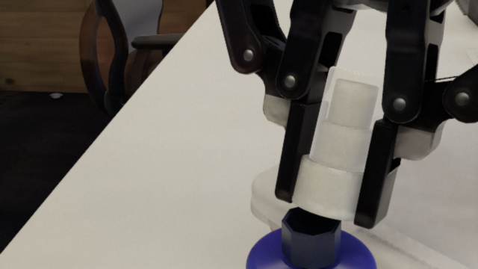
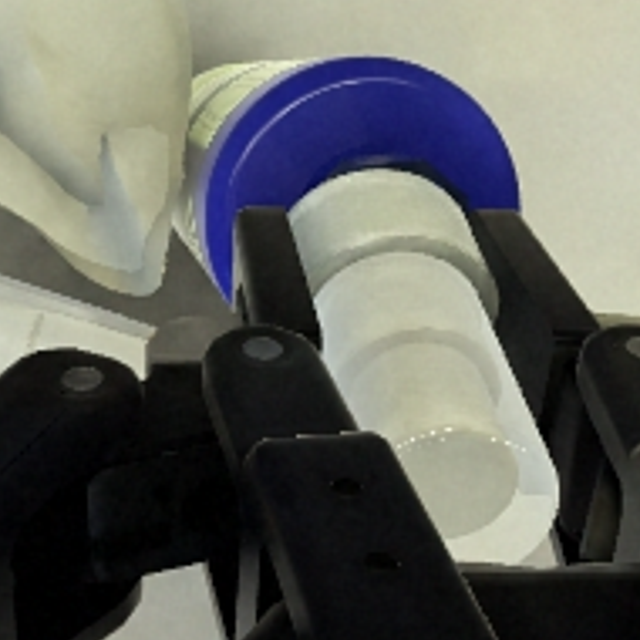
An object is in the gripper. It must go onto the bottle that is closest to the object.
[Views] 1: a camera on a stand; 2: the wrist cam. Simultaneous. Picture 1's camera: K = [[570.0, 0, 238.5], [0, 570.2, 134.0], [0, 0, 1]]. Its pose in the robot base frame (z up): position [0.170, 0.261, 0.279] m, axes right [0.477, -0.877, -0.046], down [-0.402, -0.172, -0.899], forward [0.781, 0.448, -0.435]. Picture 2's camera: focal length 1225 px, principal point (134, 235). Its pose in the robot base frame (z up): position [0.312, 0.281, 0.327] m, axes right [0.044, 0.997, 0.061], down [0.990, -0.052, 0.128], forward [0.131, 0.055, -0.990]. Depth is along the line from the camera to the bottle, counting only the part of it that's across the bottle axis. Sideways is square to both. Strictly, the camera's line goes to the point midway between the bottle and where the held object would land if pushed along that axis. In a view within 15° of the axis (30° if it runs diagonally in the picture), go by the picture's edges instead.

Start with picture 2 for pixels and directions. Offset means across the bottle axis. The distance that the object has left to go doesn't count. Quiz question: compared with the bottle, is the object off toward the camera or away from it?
Toward it

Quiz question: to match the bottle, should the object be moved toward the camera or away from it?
Away from it

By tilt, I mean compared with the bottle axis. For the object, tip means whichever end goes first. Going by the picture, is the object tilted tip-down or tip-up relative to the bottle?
tip-up

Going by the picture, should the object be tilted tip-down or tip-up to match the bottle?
tip-down

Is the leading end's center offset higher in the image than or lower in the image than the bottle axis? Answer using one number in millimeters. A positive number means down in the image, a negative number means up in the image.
5.0

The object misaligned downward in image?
Yes
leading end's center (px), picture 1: (328, 208)
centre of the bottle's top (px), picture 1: (311, 220)
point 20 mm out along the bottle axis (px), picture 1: (311, 173)
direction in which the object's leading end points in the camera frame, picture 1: [-0.20, 0.97, 0.15]
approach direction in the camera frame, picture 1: [0.05, 0.90, 0.43]
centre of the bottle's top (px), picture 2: (400, 234)
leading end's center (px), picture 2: (370, 259)
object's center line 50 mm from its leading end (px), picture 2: (451, 506)
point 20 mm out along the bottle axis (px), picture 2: (443, 254)
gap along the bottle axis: 5.4 mm
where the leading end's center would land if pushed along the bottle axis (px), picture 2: (360, 253)
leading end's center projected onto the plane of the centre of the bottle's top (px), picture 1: (328, 220)

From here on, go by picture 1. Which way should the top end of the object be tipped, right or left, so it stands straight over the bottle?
It should be tipped left.

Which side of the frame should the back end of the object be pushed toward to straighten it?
Left
